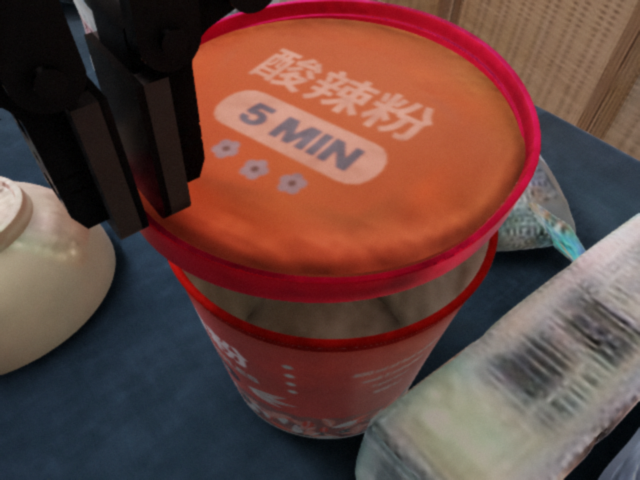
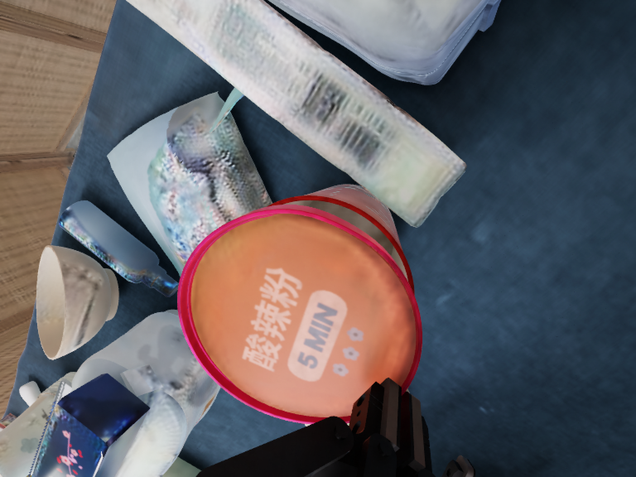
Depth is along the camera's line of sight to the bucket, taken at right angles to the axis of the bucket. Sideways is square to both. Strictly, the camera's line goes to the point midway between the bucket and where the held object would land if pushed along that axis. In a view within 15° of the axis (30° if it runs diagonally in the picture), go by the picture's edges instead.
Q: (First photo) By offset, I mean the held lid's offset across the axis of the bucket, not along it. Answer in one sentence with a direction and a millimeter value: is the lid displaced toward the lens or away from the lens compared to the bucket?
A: It is displaced 4 mm away from the lens.
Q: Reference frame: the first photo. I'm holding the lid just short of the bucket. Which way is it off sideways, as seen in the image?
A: Left.
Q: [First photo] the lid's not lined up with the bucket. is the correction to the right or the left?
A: to the right
